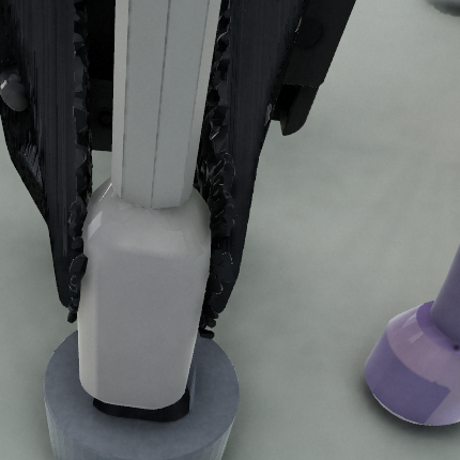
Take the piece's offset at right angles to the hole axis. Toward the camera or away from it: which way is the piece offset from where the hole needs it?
Toward
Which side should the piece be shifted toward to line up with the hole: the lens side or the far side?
the far side
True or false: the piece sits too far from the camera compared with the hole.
False
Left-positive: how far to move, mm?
-2.0 mm
